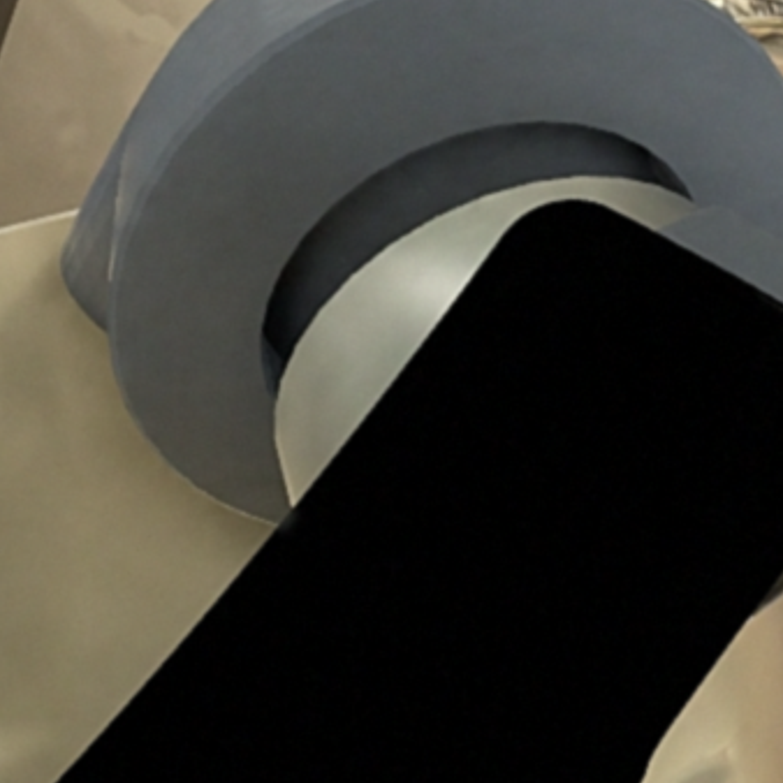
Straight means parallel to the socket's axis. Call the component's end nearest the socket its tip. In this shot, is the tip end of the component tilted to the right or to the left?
It's tilted to the left.
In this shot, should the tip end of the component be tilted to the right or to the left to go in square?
It should be tilted to the right.
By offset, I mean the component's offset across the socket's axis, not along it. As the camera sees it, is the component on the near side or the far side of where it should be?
the near side
